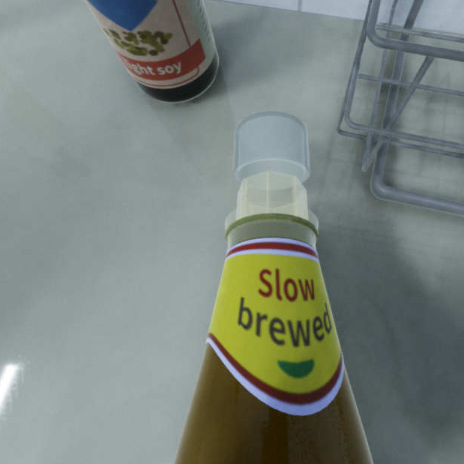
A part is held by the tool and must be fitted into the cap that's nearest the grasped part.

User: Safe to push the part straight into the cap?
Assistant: No. Swing the part's back end 12.7 degrees farther from the camera, pivoting on its leading end. Move the part 7 mm farther from the camera. Then guide it straight in.

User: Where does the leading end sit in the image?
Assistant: (271, 191)

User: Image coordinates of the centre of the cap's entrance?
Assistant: (271, 175)

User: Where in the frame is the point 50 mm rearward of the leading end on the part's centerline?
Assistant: (272, 327)

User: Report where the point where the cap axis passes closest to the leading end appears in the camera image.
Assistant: (271, 198)

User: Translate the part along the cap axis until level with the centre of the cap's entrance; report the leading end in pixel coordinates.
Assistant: (271, 168)

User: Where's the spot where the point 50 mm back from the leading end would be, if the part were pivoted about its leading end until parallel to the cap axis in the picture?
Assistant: (273, 329)

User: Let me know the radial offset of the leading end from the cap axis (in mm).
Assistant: 7 mm
